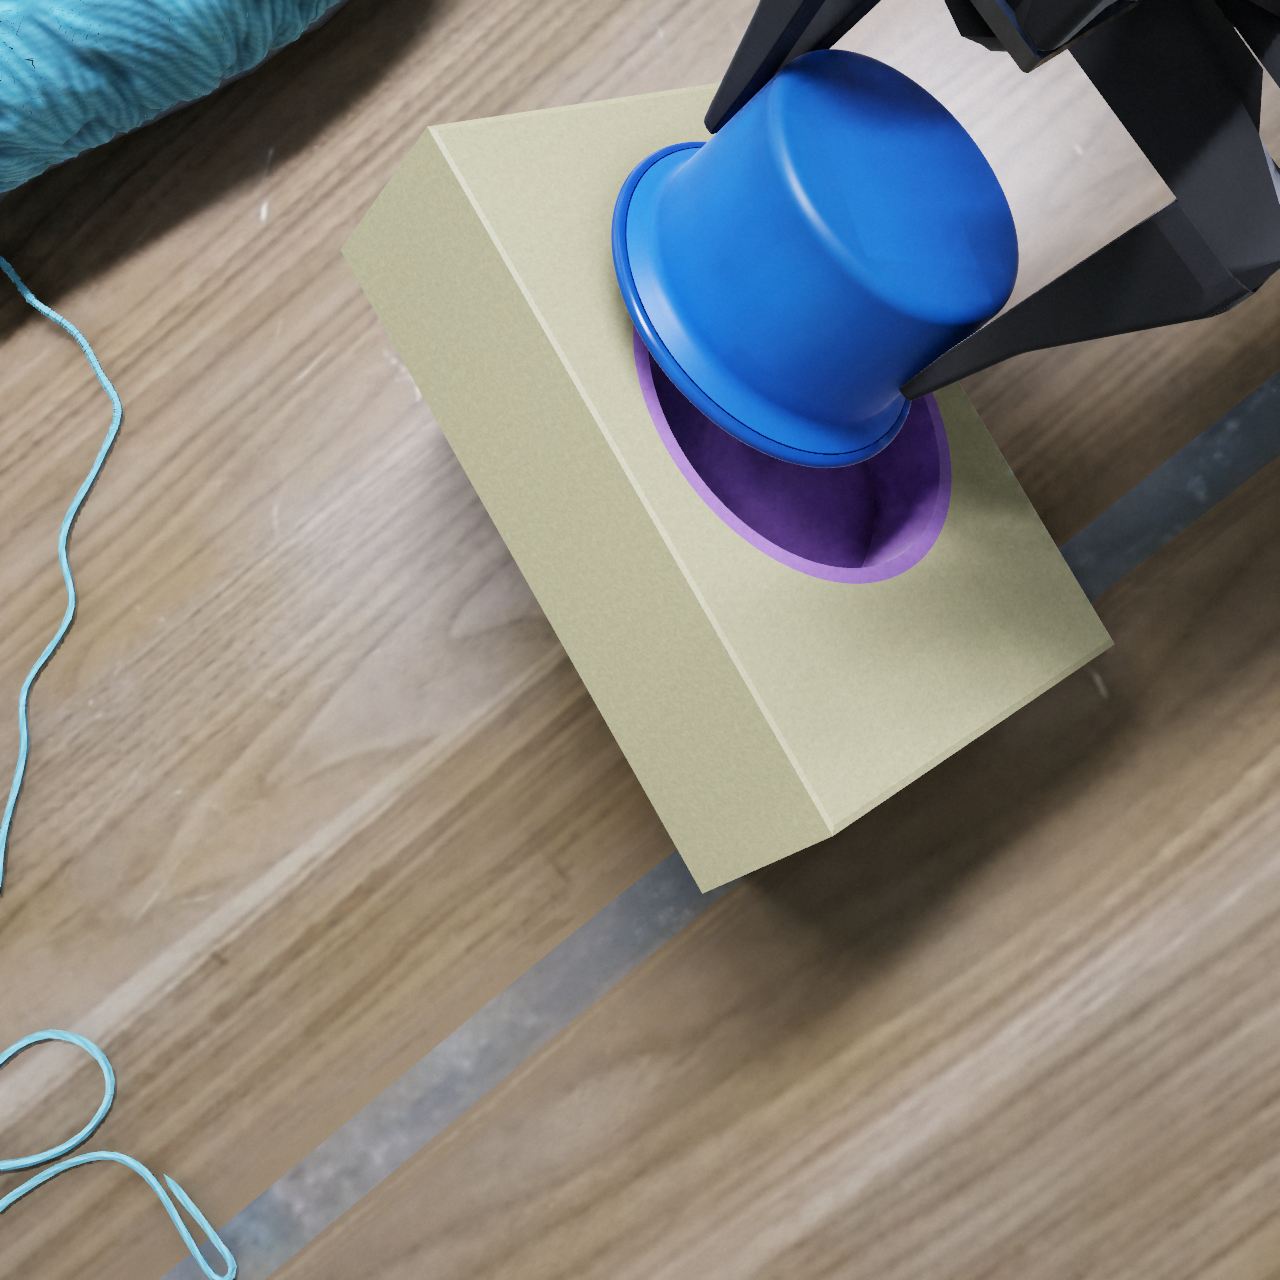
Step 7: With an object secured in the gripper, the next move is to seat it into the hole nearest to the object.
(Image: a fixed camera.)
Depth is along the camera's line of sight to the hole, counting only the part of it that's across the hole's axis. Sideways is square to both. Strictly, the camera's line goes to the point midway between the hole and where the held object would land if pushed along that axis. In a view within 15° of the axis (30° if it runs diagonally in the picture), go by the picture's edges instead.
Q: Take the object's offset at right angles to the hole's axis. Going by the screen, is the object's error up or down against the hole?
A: The error is up on the screen.
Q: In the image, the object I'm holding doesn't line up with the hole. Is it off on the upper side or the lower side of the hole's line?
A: upper
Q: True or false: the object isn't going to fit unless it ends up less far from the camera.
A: False
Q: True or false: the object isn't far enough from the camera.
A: True
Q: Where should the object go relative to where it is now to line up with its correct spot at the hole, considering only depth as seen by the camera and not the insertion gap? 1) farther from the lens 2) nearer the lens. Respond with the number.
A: 1
